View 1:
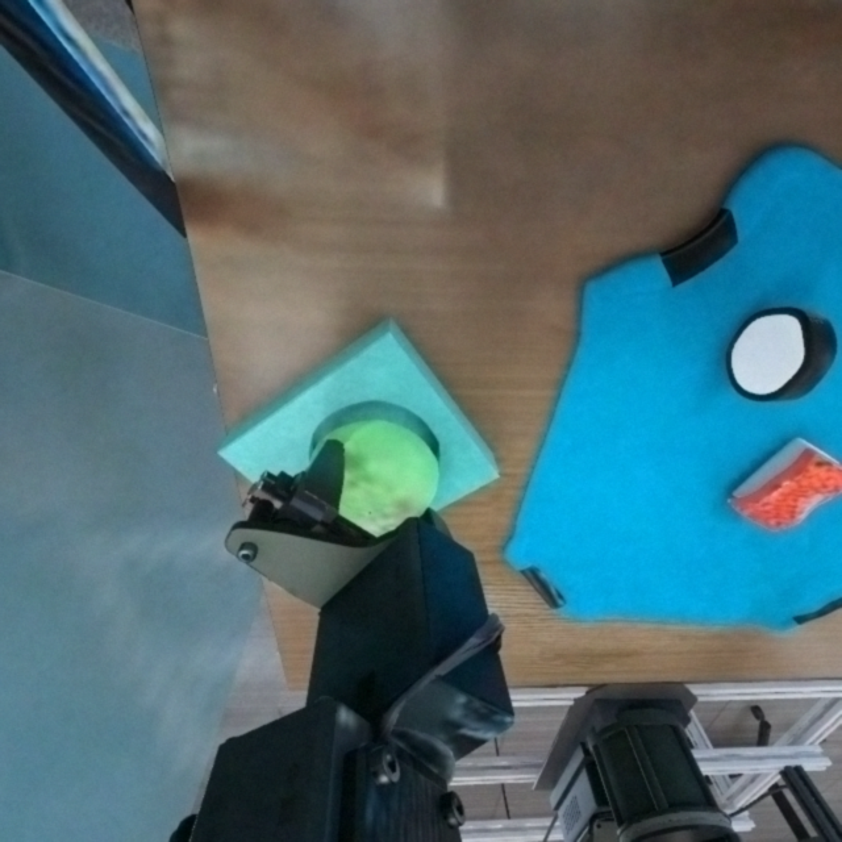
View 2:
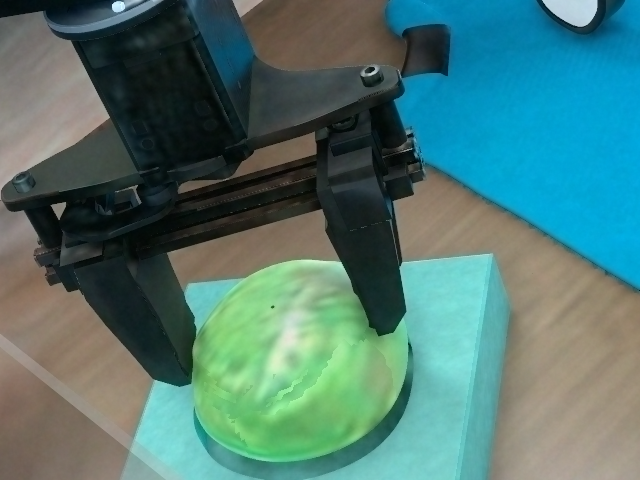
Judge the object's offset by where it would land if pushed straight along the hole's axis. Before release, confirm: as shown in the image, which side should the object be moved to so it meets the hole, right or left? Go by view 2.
Left
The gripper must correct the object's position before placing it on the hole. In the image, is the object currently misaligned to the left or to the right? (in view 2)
To the right
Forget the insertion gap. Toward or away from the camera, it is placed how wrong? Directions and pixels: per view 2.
Too much toward the camera
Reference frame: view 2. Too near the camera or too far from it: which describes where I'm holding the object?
Too near the camera.
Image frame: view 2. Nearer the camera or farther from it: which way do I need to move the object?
Farther from it.
